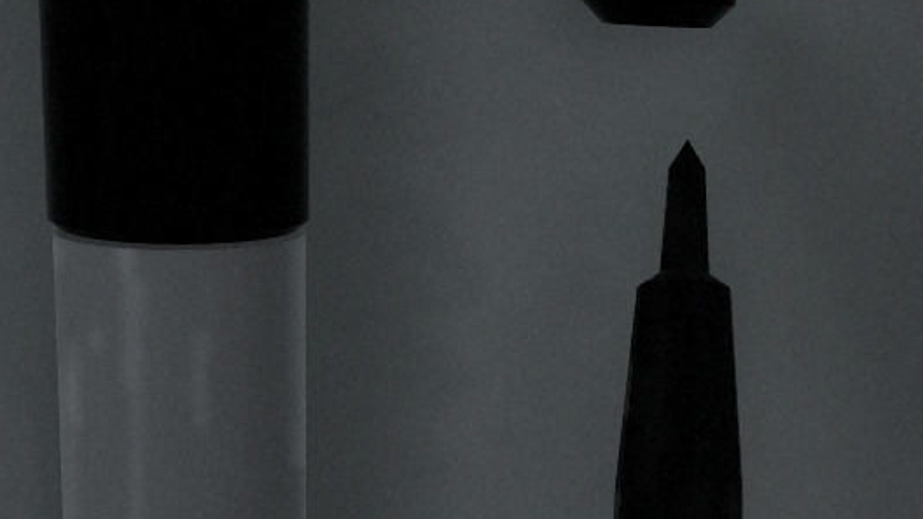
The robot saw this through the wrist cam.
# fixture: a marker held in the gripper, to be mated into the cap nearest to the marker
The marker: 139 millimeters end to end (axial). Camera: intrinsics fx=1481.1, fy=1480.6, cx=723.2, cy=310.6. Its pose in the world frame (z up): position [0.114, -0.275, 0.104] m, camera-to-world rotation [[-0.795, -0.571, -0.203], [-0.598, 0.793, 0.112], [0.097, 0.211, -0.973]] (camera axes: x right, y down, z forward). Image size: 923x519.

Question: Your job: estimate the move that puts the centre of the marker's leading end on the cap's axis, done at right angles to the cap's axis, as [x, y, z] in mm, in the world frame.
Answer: [1.8, 1.2, -2.0]
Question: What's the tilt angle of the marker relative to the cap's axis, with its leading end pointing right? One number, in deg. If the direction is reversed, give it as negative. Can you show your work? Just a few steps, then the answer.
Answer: Leading end at (687,139)
20 mm back along its center line: (680,446)
If it were straight, that would be at (675,434)
The difference has a component of 3.9 px right
At about 15.38 px/mm, that's 3.9 / 15.38 = 0.3 mm
Its tail end leans asin(0.3 / 20) = 1° that way, so its leading end points left
Final answer: -1
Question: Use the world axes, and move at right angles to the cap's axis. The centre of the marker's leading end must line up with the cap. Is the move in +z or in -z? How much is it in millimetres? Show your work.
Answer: Move right ≈ -2.3 mm, along [-0.83, -0.56, 0.07]
Move away from the camera ≈ 1.9 mm, along [-0.05, -0.04, -1.00]
z: -2.3 × 0.07 + 1.9 × -1.0 = -2.1 mm
Final answer: 2.1 mm -z
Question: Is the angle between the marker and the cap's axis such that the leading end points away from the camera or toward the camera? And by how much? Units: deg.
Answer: 24° away
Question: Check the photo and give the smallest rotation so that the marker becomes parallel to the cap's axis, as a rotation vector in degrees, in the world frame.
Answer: [-20, -13, 1]
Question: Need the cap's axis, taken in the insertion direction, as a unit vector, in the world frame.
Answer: [0.56, -0.83, 0.00]
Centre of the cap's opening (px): (656,25)
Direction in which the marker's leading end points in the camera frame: [0.02, -0.98, 0.21]
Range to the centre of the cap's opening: 9.9 cm
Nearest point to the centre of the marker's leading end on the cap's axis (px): (652,135)
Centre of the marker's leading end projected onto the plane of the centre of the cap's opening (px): (692,27)
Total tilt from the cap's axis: 24°
